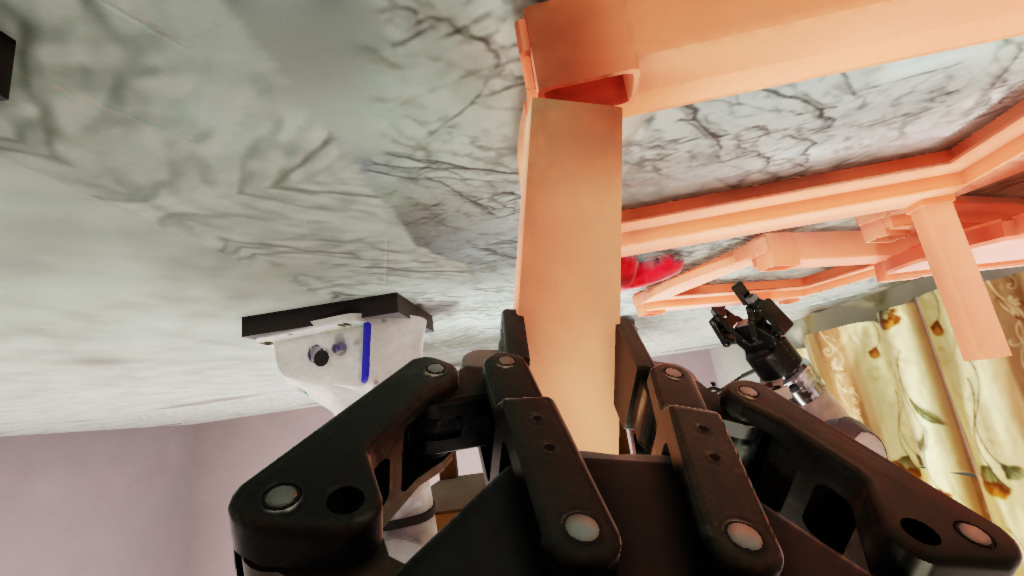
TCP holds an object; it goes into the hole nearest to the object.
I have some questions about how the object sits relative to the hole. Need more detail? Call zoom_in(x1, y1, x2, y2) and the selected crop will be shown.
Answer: zoom_in(430, 40, 850, 460)
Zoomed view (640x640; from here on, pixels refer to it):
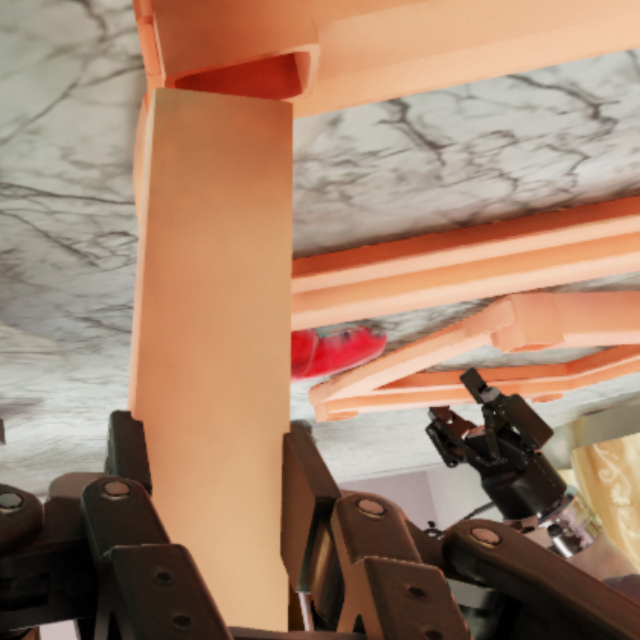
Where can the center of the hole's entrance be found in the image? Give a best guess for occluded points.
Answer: x=241, y=87
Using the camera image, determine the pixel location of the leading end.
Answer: x=217, y=117
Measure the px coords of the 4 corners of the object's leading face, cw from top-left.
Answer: x=154, y=86, x=295, y=102, x=273, y=145, x=145, y=131
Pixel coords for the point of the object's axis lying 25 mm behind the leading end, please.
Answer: x=213, y=203
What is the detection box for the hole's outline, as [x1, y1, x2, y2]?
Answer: [170, 47, 313, 122]
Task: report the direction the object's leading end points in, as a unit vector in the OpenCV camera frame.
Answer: [0.07, -0.96, 0.25]
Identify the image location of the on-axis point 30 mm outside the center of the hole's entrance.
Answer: x=261, y=187
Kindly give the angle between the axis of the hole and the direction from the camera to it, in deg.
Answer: 56
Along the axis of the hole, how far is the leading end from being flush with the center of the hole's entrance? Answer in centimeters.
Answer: 0.96 cm
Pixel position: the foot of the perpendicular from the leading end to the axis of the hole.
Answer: x=247, y=118
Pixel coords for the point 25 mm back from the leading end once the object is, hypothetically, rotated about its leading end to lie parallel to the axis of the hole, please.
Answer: x=233, y=203
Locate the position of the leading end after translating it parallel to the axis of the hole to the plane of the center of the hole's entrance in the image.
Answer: x=211, y=86
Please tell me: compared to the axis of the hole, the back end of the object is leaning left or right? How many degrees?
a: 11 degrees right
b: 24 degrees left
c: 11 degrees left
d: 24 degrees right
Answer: c
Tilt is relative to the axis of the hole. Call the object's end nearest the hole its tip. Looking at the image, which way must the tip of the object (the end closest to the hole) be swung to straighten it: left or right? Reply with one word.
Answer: left
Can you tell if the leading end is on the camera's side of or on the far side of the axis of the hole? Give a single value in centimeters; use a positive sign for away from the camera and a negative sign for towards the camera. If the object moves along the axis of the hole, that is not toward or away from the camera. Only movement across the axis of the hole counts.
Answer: -0.39
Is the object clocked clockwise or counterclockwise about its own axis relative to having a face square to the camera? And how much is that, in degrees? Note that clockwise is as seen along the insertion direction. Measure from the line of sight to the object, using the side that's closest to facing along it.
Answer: 10 degrees clockwise
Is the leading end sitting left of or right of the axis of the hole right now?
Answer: Left
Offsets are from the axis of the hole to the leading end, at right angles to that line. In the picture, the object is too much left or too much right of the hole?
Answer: Too much left
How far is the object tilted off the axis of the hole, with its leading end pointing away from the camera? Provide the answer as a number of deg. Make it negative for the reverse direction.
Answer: 4
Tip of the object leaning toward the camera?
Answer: No
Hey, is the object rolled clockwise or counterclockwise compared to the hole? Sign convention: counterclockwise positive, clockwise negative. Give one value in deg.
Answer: -14
